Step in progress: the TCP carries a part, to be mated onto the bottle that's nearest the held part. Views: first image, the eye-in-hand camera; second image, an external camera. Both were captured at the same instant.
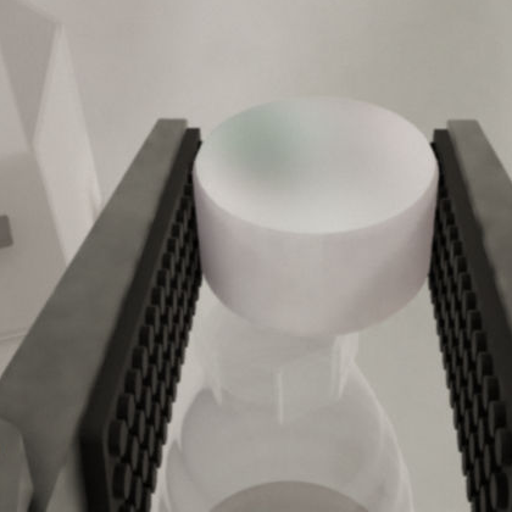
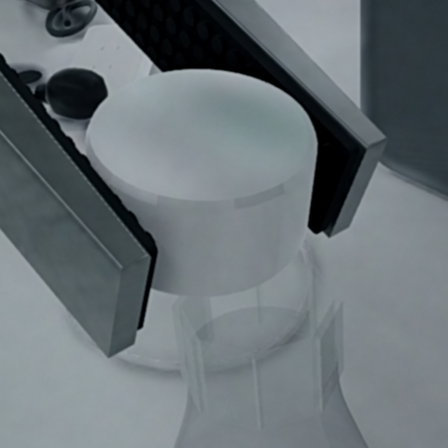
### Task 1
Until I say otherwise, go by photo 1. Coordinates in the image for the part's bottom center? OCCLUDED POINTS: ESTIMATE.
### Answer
[314, 262]

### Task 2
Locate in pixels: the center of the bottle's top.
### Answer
[273, 301]

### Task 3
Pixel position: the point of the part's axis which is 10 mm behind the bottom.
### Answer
[314, 208]

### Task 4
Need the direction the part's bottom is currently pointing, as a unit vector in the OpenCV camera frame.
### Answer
[0.03, 0.79, 0.62]

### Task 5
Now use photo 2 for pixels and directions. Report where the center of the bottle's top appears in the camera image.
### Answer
[256, 301]

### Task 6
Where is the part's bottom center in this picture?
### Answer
[198, 225]

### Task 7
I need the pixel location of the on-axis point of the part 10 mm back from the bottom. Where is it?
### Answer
[200, 175]

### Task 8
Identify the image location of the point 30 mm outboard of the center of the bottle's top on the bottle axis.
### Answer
[243, 141]

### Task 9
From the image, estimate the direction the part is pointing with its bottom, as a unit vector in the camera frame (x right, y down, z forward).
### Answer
[-0.02, 0.76, 0.65]

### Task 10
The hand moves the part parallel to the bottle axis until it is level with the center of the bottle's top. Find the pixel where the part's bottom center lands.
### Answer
[207, 305]

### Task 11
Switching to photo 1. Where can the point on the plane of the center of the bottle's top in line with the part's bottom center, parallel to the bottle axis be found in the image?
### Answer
[313, 326]

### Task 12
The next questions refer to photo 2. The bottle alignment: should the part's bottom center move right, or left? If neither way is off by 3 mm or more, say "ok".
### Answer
right

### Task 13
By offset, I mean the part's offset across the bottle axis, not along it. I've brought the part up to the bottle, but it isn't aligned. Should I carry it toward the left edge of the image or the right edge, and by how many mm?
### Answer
The right edge, 8.0 mm

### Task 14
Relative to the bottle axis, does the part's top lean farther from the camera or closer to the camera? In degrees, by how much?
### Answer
8° closer

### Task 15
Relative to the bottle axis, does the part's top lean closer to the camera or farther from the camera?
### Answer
closer

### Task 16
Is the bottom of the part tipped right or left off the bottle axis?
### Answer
left

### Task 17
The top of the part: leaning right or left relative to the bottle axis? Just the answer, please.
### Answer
right

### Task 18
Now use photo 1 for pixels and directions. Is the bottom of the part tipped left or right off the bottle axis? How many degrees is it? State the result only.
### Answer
0°

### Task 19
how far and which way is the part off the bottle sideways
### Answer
6.3 mm right

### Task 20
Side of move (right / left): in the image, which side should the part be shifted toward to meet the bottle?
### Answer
Left
